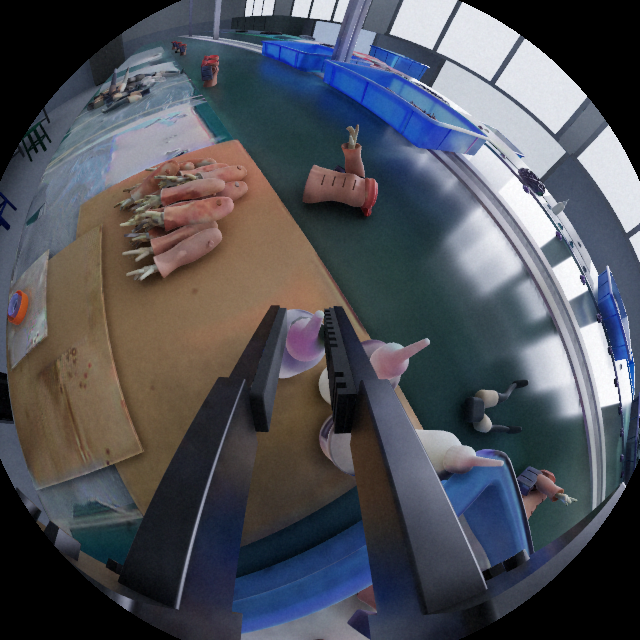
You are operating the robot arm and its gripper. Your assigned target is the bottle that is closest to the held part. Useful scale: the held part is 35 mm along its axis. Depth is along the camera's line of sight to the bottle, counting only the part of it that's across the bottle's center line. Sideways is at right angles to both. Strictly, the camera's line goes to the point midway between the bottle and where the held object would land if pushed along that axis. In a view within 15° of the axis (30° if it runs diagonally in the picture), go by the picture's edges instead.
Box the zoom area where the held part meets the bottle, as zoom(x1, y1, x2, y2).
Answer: zoom(250, 300, 360, 410)
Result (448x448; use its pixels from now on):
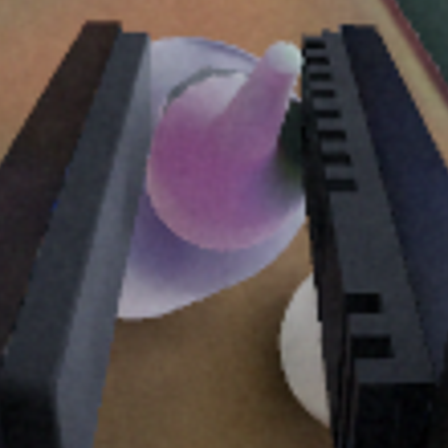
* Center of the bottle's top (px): [219, 119]
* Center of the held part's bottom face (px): [222, 176]
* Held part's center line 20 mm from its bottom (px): [249, 118]
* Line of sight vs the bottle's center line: 19 degrees
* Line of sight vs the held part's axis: 16 degrees
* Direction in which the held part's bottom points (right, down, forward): [-0.18, 0.34, 0.92]
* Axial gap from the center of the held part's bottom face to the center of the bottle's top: 1.4 mm
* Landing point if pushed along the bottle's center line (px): [220, 179]
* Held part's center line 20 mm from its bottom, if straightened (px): [253, 121]

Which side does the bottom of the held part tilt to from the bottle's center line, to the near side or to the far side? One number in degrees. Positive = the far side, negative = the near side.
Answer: 0

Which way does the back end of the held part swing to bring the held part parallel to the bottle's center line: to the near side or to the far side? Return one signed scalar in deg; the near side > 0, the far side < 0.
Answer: 0

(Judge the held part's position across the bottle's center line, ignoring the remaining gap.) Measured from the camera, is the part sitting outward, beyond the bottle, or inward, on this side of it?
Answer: Inward

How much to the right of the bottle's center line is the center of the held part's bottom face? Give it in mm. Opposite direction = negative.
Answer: 3.0

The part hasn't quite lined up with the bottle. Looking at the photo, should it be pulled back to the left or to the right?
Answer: It should be pulled back to the left.

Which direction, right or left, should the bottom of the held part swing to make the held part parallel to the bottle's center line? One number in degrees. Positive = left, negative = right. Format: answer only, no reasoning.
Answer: 1

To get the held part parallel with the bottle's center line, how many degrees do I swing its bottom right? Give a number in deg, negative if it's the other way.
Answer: -1
